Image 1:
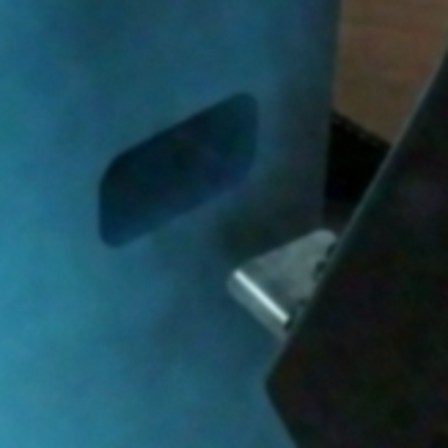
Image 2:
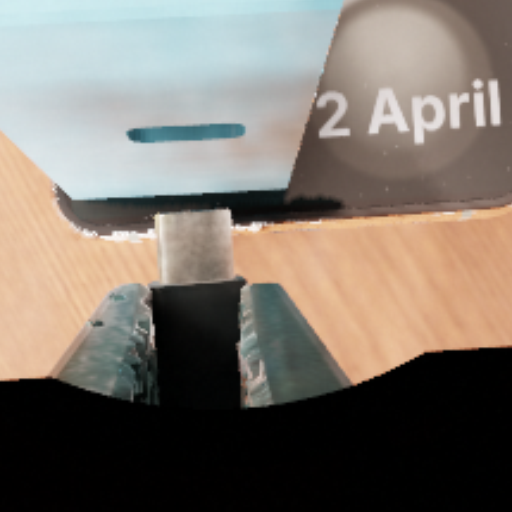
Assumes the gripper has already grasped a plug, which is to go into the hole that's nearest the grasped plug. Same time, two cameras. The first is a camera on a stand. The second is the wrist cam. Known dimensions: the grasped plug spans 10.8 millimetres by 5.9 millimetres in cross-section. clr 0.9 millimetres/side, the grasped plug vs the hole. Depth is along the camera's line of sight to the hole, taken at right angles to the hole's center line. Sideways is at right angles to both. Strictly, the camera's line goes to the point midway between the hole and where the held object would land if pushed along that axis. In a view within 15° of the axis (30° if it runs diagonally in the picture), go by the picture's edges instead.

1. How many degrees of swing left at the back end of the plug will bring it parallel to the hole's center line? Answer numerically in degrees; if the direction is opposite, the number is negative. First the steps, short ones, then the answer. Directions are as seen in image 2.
Leading end at (192, 211)
20 mm back along its center line: (204, 393)
If it were straight, that would be at (201, 399)
The difference has a component of 3.2 px right
At about 9.3 px/mm, that's 3.2 / 9.3 = 0.3 mm
Its back end leans asin(0.3 / 20) = 1° that way, so its leading end points left
Answer: 1
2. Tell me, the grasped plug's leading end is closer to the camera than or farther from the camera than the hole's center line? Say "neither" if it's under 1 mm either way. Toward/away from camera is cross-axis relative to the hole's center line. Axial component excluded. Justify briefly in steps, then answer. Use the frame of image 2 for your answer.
Image 2: leading end at (192, 211), hole at (186, 133)
Image 1: leading end at (276, 257), hole at (179, 170)
Let g be the gap along the axis, d the offset away from image 2's camera, and s the offset to the right in image 2
s ≈ 0.2 mm
In image 2 it looks 8.2 mm out along the axis: 0.98 g + 0.21 d = 8.2
In image 1 it looks 1.2 mm across the axis (down is positive): 0.67 d - 0.74 s = 1.2
Solving: g = 7.9 mm, d = 2.0 mm
Answer: Farther
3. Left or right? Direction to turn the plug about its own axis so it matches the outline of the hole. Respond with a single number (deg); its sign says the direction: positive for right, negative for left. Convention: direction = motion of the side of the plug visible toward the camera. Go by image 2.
-10
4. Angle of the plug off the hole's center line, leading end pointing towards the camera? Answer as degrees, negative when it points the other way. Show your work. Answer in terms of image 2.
If it were straight, the plug would be seen about 82° from end-on
It's seen about 94° from end-on
Its back end leans 94 - 82 = 12° farther from the camera, so its leading end points closer to the camera
Answer: 12
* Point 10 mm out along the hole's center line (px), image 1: (301, 250)
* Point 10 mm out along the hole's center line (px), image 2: (190, 227)
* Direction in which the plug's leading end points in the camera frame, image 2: [-0.06, -0.99, -0.15]
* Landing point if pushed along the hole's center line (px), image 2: (189, 137)
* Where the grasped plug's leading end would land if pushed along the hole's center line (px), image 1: (180, 194)
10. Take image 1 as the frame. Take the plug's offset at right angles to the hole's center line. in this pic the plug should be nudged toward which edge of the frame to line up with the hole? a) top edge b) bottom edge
a
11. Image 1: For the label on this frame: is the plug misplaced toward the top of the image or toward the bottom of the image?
Bottom
